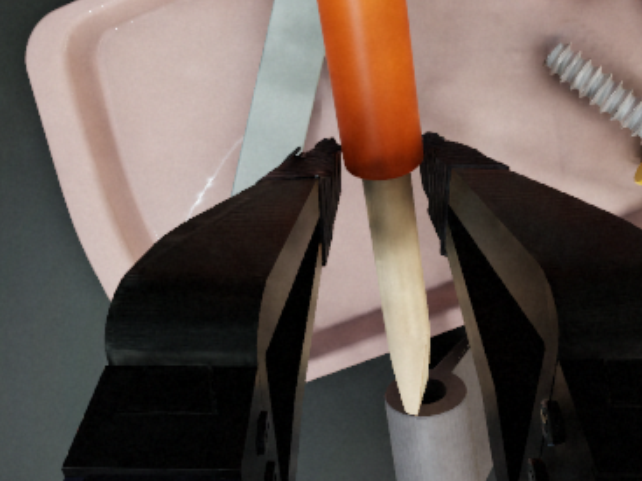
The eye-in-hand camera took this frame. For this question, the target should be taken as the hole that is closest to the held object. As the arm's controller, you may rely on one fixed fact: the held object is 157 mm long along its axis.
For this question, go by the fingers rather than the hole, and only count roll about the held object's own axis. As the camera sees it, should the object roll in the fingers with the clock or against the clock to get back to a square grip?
against the clock
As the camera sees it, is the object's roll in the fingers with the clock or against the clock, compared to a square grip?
with the clock
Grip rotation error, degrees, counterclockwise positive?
-20°
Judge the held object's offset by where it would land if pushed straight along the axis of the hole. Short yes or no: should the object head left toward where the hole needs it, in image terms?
No
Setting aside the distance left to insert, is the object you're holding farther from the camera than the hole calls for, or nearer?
Nearer
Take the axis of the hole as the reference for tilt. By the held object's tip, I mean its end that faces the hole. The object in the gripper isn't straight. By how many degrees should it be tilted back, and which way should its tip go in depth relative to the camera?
18°, tip toward the camera
